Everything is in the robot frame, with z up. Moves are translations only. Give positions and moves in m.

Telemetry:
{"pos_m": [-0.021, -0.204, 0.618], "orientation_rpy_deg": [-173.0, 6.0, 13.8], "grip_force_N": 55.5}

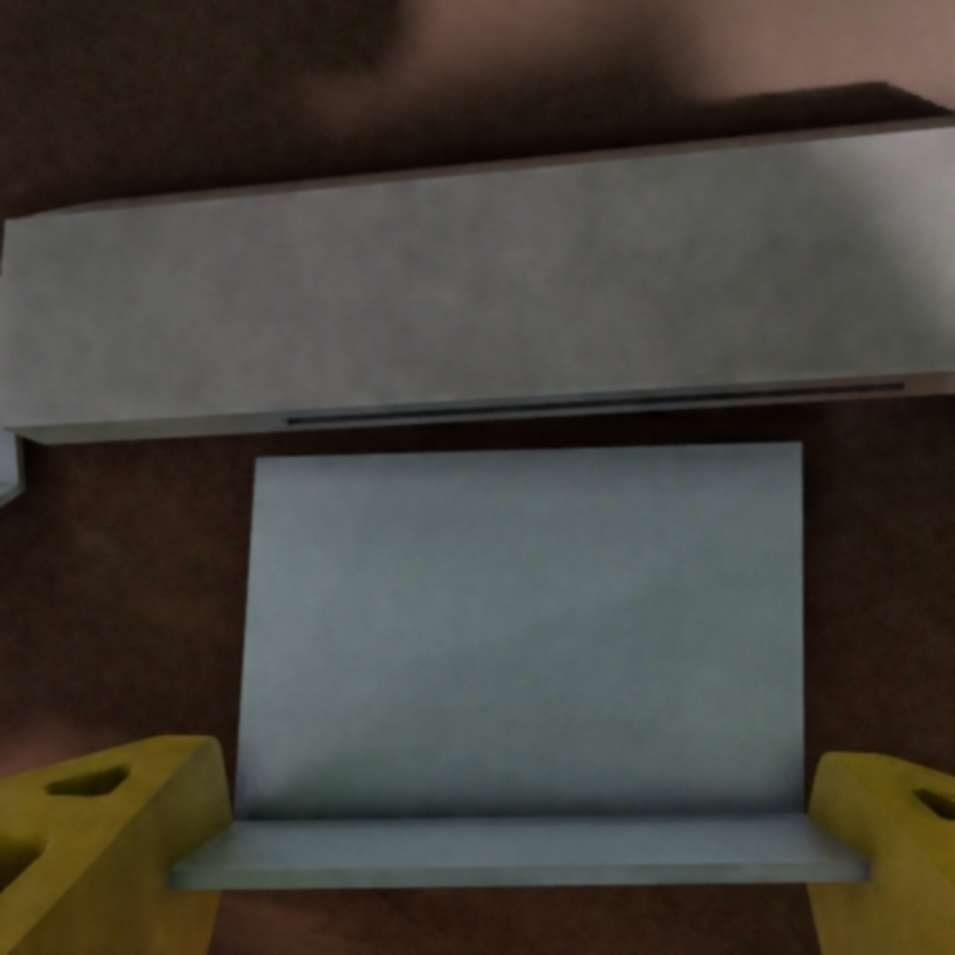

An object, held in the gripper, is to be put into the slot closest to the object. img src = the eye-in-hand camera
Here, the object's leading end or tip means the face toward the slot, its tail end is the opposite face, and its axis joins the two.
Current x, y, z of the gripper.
[-0.021, -0.204, 0.618]
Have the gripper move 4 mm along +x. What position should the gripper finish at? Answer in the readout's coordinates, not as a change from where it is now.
[-0.017, -0.204, 0.618]
